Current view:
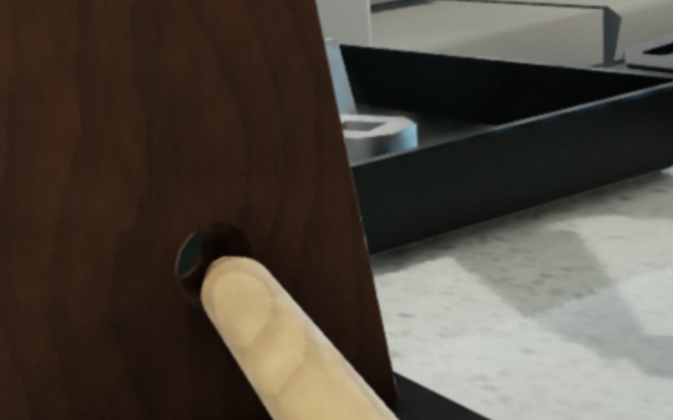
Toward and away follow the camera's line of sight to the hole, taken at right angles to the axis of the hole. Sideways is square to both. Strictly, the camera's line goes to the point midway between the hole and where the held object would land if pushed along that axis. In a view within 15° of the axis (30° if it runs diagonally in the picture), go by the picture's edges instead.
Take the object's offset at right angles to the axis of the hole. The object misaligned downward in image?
Yes

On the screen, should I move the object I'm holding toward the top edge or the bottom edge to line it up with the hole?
top

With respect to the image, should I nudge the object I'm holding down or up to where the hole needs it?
up

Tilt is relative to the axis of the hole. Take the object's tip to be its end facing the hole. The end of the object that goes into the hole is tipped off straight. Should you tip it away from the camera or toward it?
toward

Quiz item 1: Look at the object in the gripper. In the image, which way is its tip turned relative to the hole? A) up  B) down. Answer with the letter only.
A

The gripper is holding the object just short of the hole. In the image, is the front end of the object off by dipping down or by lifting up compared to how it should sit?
up
